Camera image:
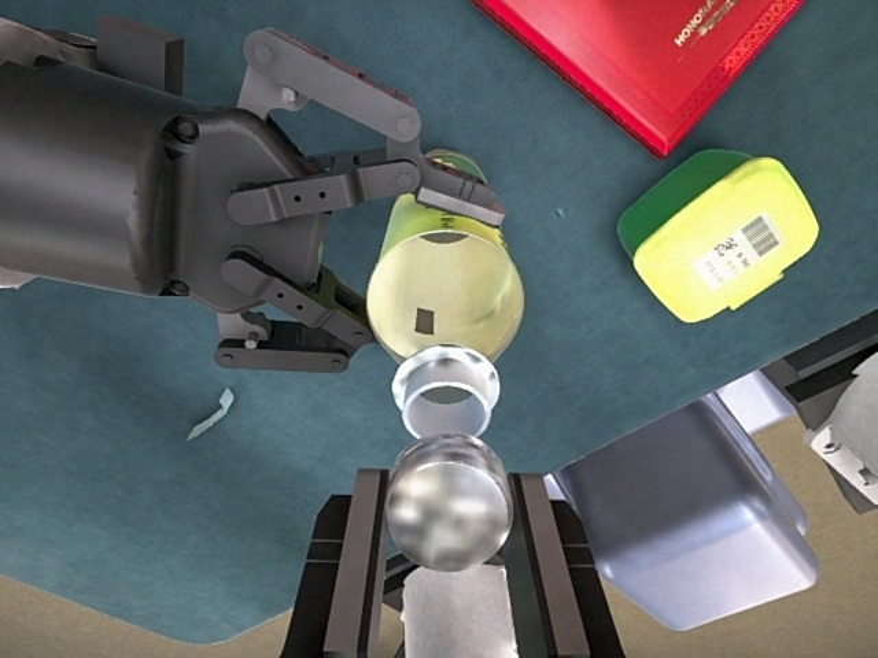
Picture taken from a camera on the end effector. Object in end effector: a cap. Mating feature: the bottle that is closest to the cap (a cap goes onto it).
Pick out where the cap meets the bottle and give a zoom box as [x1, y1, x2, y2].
[300, 310, 590, 600]
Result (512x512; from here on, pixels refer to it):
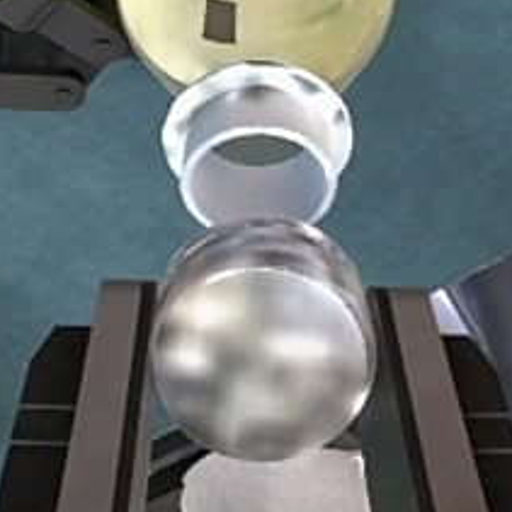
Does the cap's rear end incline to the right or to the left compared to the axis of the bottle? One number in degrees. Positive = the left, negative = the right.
-2
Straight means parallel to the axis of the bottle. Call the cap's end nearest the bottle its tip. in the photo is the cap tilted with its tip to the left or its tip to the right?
left
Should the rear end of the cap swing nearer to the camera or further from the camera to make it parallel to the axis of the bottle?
further
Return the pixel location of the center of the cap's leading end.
(260, 312)
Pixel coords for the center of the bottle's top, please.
(258, 187)
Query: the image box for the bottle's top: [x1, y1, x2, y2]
[180, 127, 336, 242]
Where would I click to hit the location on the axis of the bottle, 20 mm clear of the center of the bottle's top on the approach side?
(261, 290)
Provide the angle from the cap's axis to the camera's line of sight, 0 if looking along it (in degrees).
28 degrees
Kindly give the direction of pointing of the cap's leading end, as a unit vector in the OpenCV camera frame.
[-0.02, -0.16, 0.99]
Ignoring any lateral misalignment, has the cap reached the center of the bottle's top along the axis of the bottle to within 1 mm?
no
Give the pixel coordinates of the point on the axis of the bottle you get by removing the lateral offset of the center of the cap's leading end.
(261, 314)
